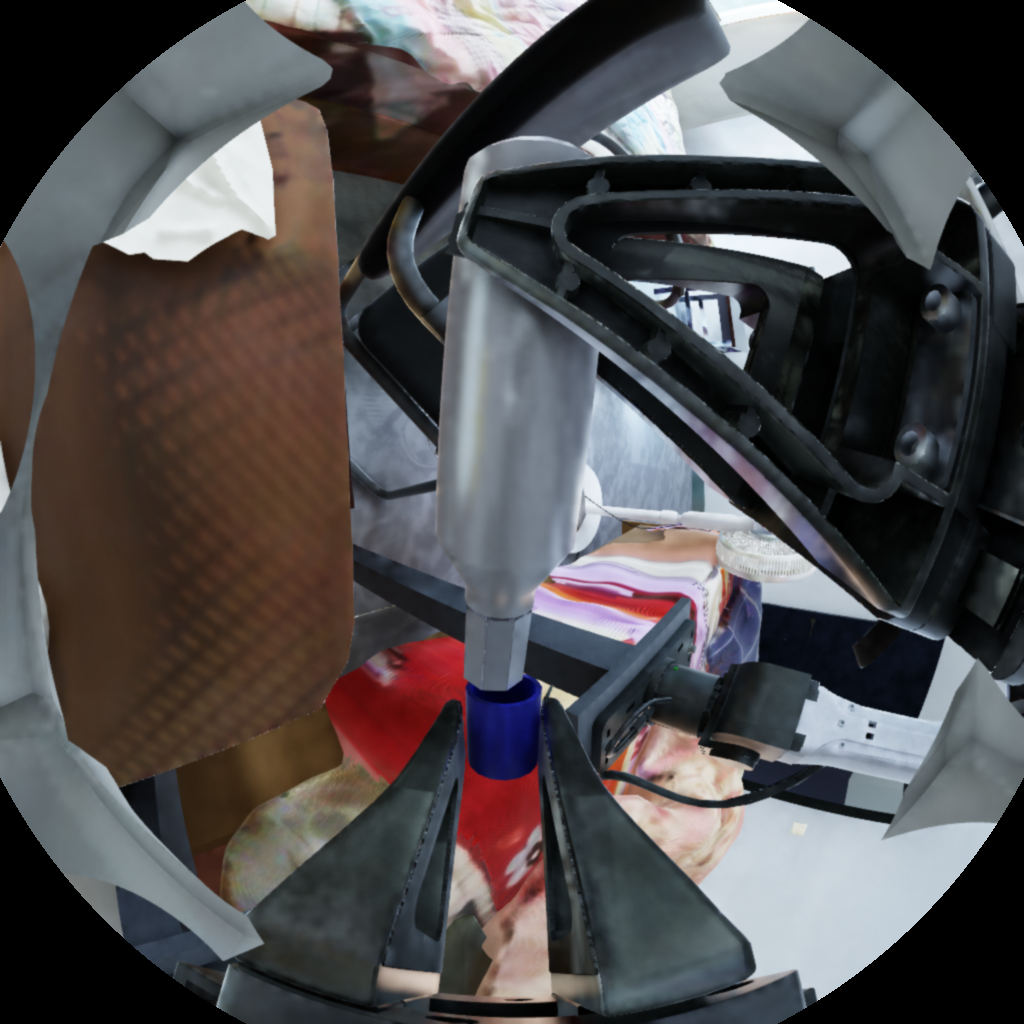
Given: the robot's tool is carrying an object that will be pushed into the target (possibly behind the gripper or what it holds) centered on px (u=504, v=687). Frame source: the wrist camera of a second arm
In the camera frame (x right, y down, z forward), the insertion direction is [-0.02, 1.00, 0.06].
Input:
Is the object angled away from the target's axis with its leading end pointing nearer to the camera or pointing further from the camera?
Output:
Further

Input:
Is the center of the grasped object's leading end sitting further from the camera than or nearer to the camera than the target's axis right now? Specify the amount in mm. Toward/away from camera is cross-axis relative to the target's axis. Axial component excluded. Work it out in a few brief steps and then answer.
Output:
Leading end at [492, 671], target at [504, 687]
Gap along the axis ≈ 5.8 mm
Pushed straight in, it lands at [492, 693]
Its miss has a component of 5.8 px nearer to the camera
Scale that way ≈ 2.04 px/mm
Offset = 5.8 / 2.04 = 2.8 mm
Answer: Nearer, 2.8 mm

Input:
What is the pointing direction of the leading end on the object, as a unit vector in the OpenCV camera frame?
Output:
[-0.09, 0.95, 0.31]

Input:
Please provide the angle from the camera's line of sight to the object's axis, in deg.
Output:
49°

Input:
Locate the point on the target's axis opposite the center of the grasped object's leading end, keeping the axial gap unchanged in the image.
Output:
[504, 665]
